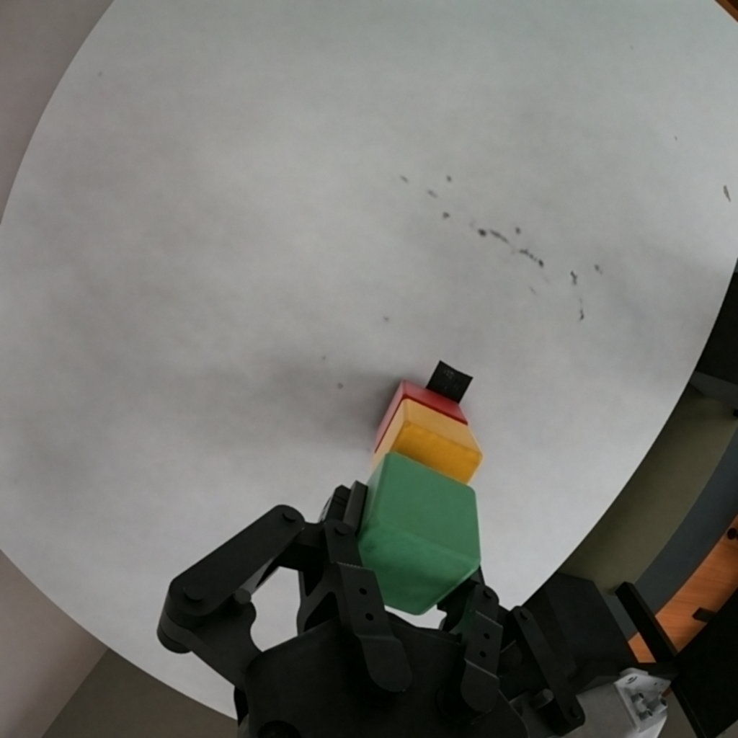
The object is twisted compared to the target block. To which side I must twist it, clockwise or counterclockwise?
Counterclockwise
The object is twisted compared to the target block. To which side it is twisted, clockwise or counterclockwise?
Clockwise
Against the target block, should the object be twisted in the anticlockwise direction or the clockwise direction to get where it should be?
anticlockwise
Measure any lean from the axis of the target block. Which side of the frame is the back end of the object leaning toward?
Left
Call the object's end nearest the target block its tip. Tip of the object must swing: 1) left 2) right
1
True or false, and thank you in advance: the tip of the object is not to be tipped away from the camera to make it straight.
False
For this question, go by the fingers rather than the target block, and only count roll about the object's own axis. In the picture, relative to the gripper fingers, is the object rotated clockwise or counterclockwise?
It's rotated counterclockwise.
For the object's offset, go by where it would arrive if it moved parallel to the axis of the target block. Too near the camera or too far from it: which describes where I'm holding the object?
Too far from it.
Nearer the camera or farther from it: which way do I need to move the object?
Nearer the camera.
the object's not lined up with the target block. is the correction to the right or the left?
to the right
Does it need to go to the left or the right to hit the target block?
right
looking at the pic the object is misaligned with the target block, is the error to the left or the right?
to the left
